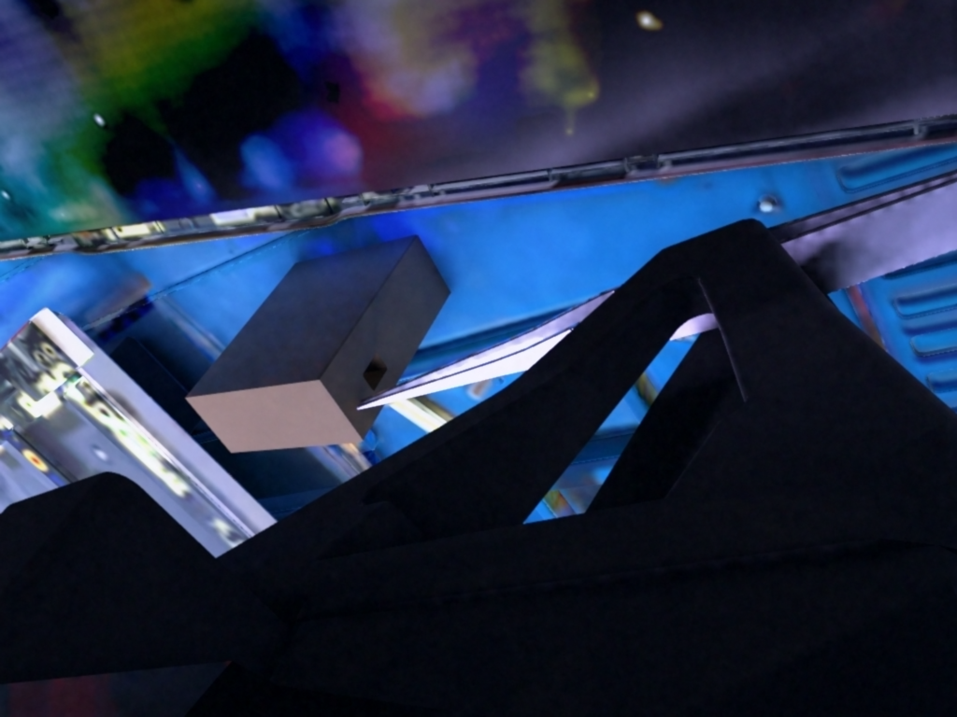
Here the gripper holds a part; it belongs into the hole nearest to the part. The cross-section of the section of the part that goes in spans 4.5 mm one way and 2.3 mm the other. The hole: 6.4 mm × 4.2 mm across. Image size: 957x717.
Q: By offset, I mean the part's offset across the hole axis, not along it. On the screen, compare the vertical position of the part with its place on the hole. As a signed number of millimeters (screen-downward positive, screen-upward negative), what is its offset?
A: +5.6 mm

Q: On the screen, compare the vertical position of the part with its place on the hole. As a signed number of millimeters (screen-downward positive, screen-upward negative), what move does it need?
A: -5.6 mm

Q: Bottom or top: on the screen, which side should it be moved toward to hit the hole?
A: top

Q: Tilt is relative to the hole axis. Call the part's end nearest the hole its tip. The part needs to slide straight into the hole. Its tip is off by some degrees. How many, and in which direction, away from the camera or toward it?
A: 3 degrees, away from the camera.

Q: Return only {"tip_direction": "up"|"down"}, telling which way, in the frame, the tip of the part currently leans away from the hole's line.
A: {"tip_direction": "down"}

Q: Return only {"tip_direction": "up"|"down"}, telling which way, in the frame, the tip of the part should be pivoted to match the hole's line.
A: {"tip_direction": "up"}

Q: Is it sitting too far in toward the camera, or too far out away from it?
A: Too far in toward the camera
